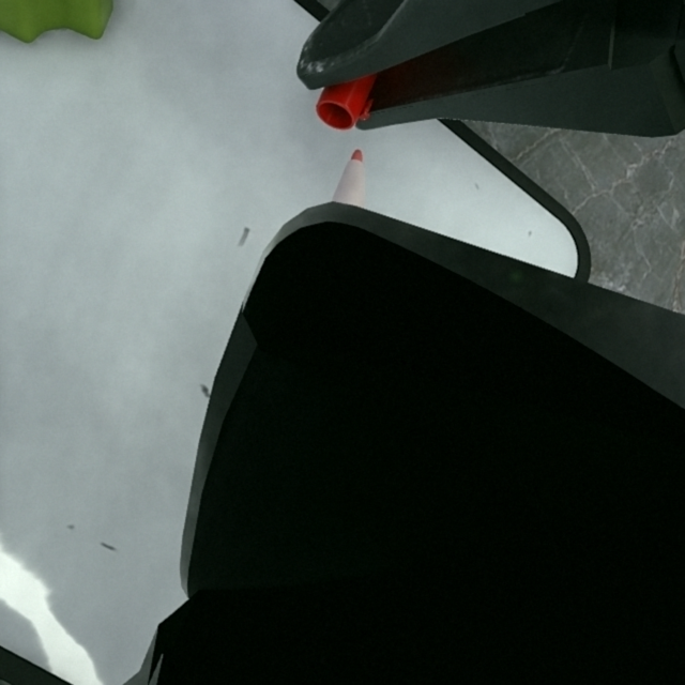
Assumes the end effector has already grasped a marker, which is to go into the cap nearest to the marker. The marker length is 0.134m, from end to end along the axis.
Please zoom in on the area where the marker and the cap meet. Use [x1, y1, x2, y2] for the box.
[260, 30, 430, 200]
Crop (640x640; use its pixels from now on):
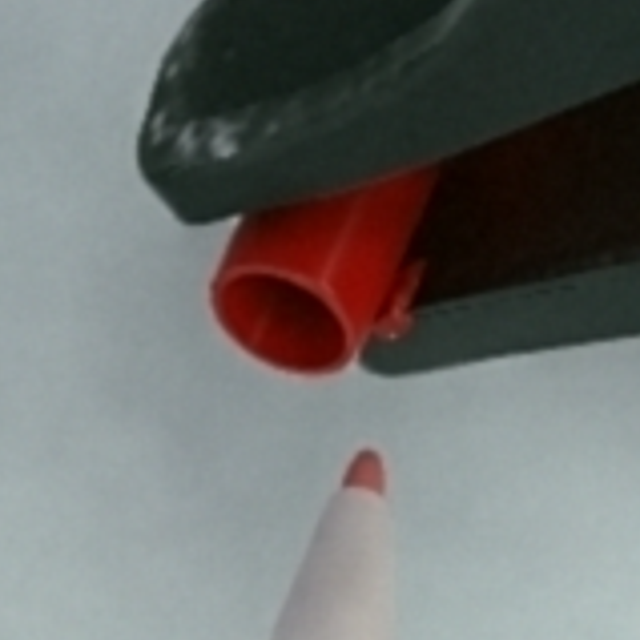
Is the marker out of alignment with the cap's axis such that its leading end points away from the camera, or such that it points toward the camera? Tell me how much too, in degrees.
5° away
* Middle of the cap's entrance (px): [283, 322]
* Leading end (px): [370, 452]
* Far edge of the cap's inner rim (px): [268, 359]
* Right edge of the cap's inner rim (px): [344, 352]
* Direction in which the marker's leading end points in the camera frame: [0.17, -0.93, 0.32]
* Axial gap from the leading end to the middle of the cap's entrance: 5.4 mm
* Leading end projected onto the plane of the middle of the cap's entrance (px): [398, 386]
